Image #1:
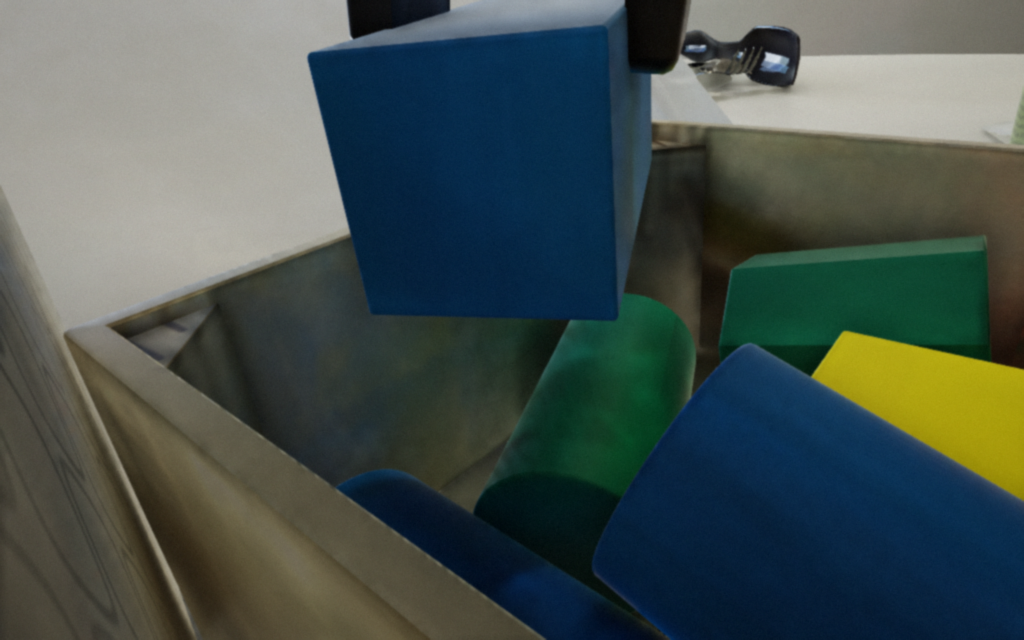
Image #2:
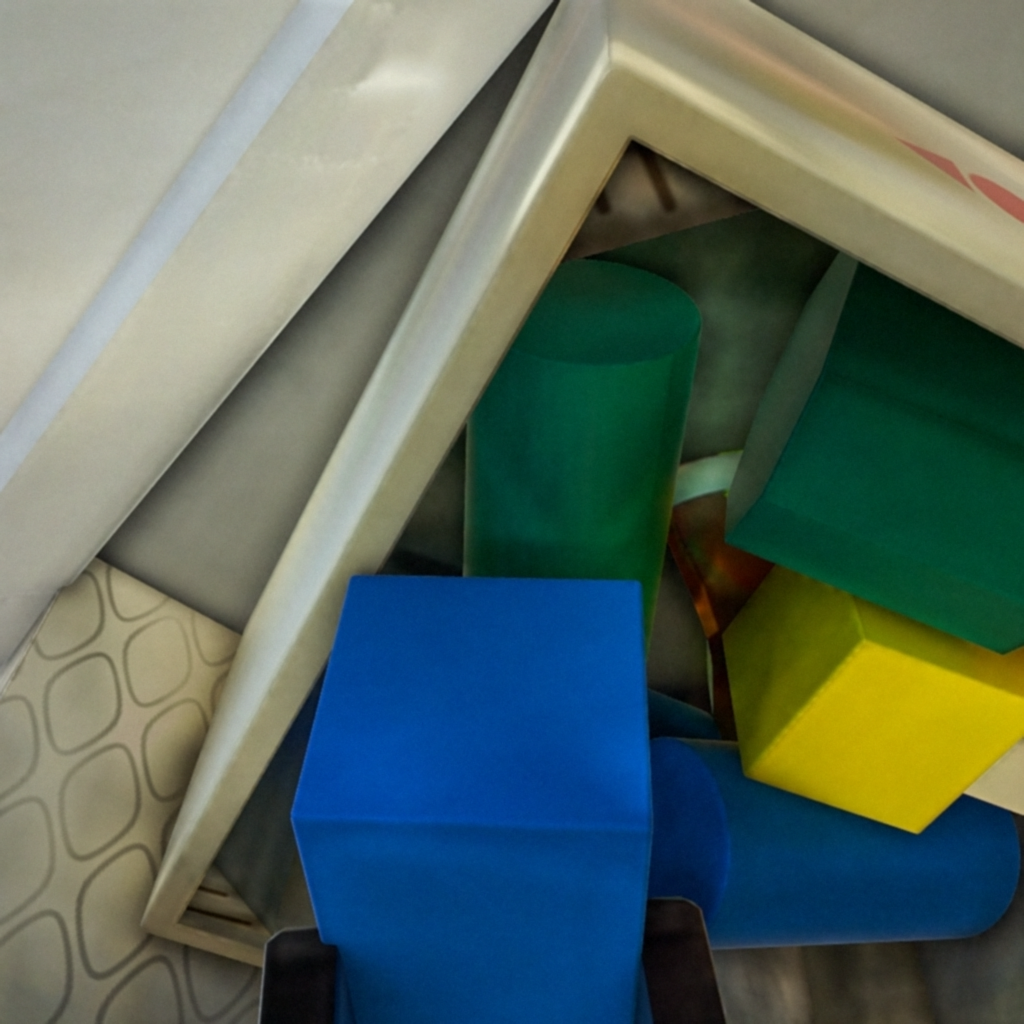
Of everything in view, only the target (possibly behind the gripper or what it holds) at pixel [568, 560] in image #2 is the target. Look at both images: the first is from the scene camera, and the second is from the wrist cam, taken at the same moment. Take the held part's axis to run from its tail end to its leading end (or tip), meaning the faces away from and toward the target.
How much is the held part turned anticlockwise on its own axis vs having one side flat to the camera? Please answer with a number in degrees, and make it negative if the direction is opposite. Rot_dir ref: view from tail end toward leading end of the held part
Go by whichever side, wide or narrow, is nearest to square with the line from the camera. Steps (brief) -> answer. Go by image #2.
Across its leading end, its midline runs from (379, 758) to (629, 766)
Square to the camera, that would run from (378, 752) to (629, 772)
So it's rolled about 5° anticlockwise
So: 5
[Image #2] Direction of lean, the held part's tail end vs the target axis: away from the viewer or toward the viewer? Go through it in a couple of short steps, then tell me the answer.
Leading end at (503, 762)
20 mm back along its center line: (491, 920)
If it were straight, that would be at (494, 916)
The difference has a component of 4.2 px away from the viewer
At about 5.68 px/mm, that's 4.2 / 5.68 = 0.7 mm
Its tail end leans asin(0.7 / 20) = 2° that way, so its leading end points toward the viewer
So: away
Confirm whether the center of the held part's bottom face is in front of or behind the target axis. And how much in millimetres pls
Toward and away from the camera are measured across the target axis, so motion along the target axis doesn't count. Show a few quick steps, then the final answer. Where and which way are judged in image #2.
Image #2: leading end at (503, 762), target at (568, 560)
Image #1: leading end at (540, 222), target at (600, 363)
Let g be the gap along the axis, d the offset away from image #2's camera, and s the offset to the right in image #2
s ≈ -7.1 mm
In image #2 it looks 23.4 mm out along the axis: 0.64 g + 0.77 d + 0.03 s = 23.4
In image #1 it looks 21.2 mm out along the axis: 0.85 g - 0.51 d - 0.09 s = 21.2
Solving: g = 28.4 mm, d = 7.0 mm
So: 7.0 mm behind
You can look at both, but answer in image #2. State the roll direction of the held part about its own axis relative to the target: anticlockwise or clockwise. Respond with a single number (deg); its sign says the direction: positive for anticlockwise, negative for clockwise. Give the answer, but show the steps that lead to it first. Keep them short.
Across its leading end, its midline runs from (379, 758) to (629, 766)
Matched to the target, that would run from (378, 753) to (629, 771)
So it's rolled about 4° anticlockwise
So: 4
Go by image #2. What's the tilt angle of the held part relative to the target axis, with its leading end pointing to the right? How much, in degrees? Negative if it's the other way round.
1
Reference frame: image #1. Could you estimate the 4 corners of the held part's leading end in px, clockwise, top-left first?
(497, 167), (652, 161), (618, 323), (368, 316)
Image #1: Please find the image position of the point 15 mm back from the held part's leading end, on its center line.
(530, 120)
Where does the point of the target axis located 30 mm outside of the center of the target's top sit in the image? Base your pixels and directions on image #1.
(595, 197)
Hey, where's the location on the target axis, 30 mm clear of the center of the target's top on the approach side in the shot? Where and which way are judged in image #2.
(567, 734)
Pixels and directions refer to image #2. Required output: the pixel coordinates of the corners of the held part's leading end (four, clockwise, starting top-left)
(349, 572), (642, 577), (620, 907), (401, 899)
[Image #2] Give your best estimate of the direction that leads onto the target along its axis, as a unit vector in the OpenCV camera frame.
[0.04, -0.60, 0.80]
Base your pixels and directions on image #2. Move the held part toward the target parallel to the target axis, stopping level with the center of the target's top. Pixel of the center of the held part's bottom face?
(513, 599)
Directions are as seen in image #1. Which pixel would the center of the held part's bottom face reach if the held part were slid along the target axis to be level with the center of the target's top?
(551, 382)
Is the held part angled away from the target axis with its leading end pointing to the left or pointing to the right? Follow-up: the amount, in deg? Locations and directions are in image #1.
1 deg right
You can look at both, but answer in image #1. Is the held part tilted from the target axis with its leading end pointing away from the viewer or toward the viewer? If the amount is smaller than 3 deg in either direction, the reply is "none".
none
